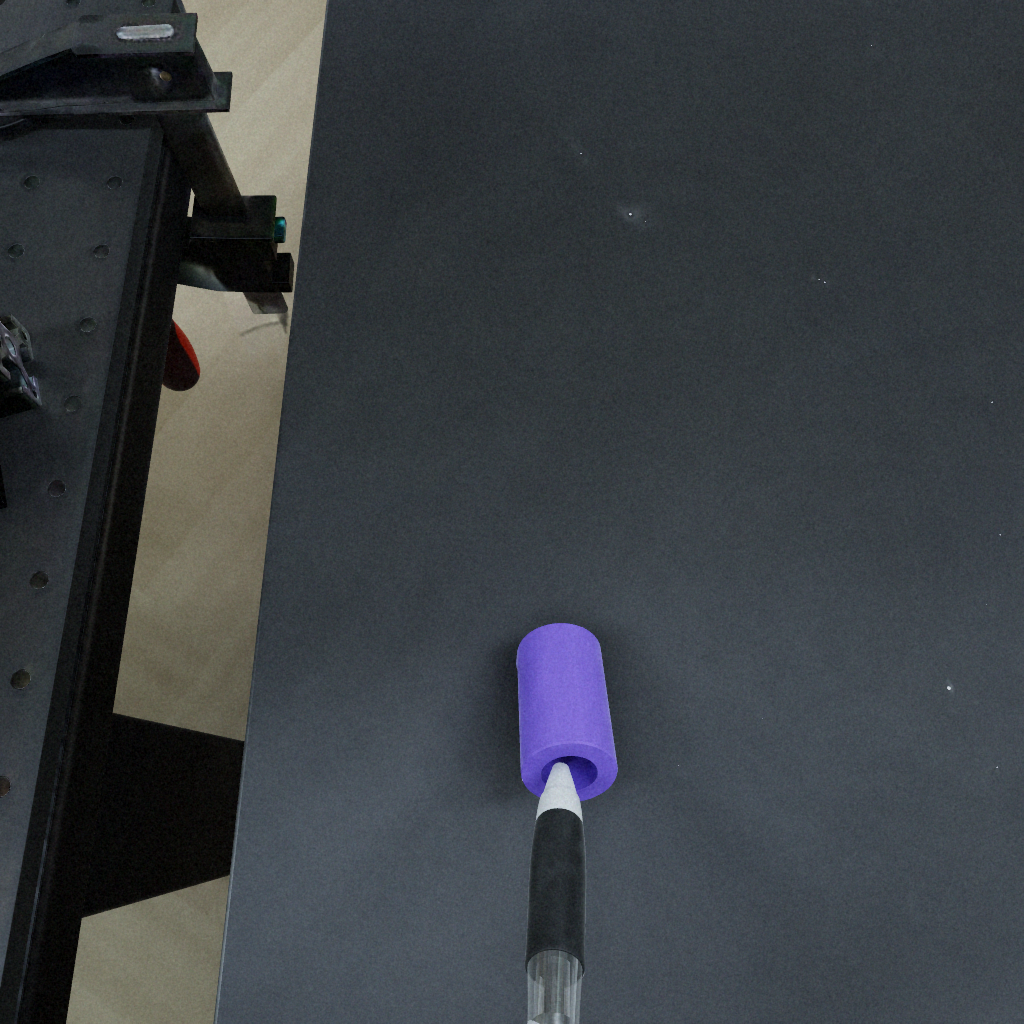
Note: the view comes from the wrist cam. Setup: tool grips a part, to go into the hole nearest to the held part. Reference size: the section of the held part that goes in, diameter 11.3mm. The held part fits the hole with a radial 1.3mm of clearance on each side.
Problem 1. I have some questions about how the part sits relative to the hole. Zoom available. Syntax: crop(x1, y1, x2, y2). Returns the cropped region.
crop(400, 650, 670, 920)
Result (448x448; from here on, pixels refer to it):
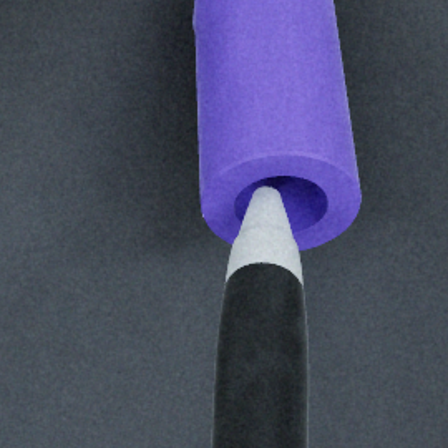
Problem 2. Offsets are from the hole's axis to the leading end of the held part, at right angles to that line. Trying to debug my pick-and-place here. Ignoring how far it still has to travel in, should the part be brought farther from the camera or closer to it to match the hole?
Farther
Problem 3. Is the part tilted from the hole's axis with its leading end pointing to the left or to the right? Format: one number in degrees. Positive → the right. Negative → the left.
4
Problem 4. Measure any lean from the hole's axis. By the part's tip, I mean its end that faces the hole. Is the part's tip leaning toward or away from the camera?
It's leaning away from the camera.
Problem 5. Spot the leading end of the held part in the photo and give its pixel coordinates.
[266, 195]
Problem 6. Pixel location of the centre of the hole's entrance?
[281, 205]
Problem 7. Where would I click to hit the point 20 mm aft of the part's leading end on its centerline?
[263, 300]
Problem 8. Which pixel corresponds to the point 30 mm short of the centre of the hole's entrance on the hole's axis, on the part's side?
[297, 401]
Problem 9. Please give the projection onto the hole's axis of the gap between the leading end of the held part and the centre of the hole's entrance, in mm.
1.3
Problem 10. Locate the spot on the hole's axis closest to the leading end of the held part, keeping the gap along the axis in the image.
[281, 213]
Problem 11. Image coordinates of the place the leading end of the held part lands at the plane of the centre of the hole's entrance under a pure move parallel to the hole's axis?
[266, 188]
